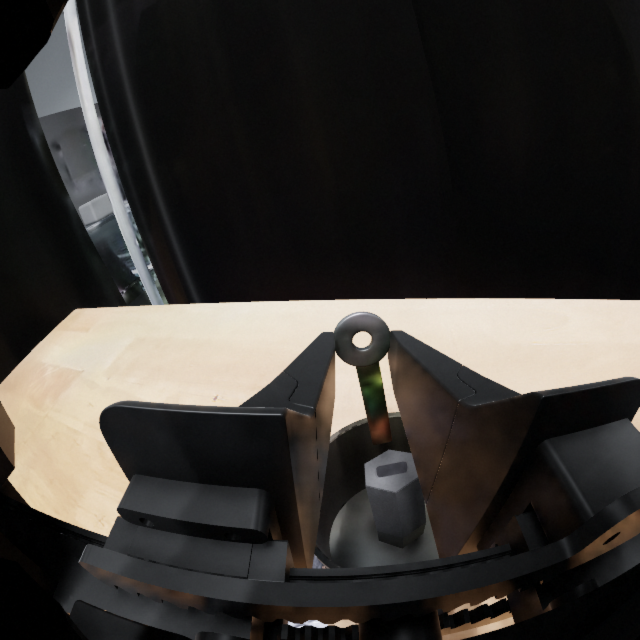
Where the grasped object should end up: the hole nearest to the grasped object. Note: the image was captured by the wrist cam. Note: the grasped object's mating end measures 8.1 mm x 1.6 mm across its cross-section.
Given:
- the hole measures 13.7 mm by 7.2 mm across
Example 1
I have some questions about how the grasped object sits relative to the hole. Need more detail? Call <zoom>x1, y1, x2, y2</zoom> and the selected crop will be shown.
<zoom>300, 360, 450, 510</zoom>
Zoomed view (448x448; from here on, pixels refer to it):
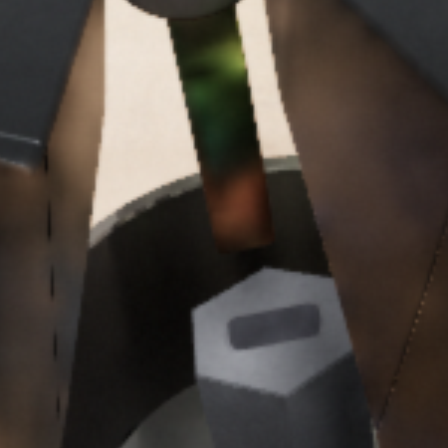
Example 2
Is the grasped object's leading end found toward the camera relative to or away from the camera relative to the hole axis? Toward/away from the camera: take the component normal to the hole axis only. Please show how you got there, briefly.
Leading end at (246,248), hole at (274,326)
Gap along the axis ≈ 18.3 mm
Pushed straight in, it lands at (264,340)
Its miss has a component of 12.1 px toward the camera
Scale that way ≈ 4.72 px/mm
Offset = 12.1 / 4.72 = 2.6 mm
=> Toward
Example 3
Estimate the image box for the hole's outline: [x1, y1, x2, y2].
[228, 303, 321, 350]
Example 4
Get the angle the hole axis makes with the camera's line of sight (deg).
45 deg
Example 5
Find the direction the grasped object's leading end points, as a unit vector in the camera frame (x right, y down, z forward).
[0.24, 0.92, 0.30]
